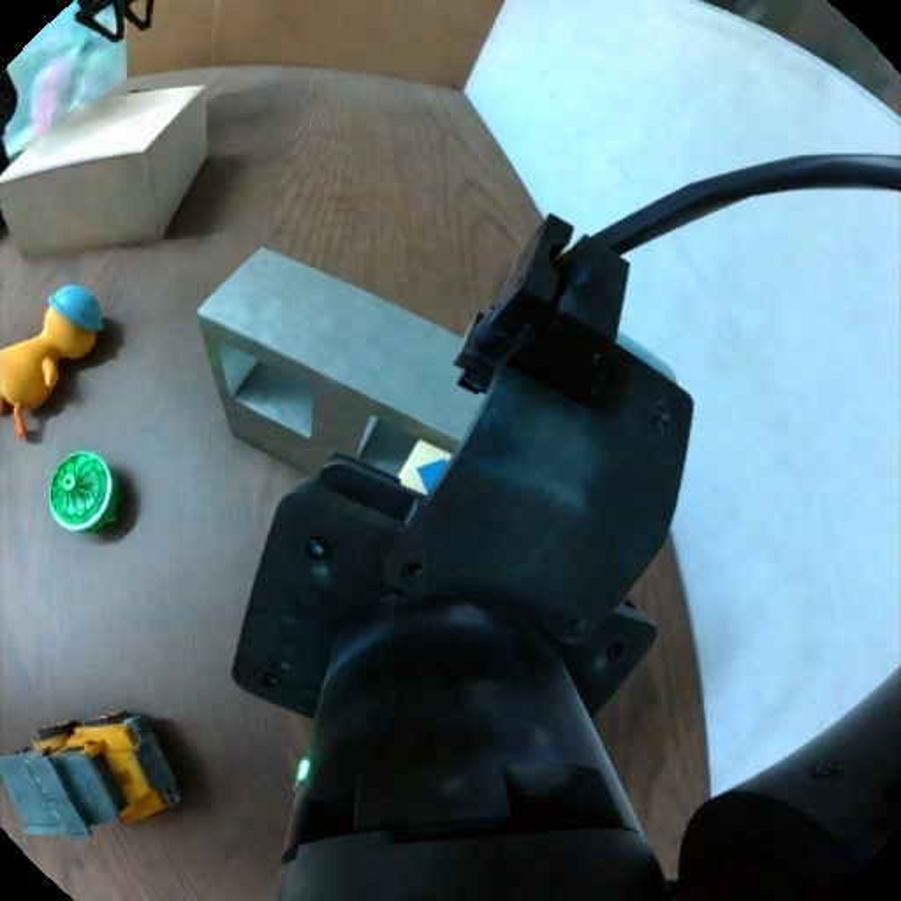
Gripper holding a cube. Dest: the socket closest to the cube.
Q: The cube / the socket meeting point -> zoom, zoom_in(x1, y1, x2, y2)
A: zoom_in(360, 310, 700, 650)
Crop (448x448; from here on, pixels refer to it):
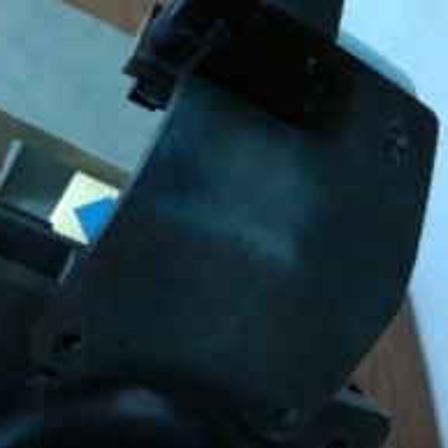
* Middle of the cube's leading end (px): (125, 228)
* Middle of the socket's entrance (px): (67, 203)
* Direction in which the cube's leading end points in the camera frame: [0.32, -0.83, 0.46]
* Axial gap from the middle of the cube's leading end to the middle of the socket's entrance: 1.1 mm
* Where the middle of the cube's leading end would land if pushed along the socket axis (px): (126, 225)
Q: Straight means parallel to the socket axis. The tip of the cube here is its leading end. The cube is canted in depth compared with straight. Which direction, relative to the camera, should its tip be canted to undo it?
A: Away from the camera
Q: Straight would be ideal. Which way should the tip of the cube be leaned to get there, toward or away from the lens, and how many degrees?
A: Away from the lens, 1.7°
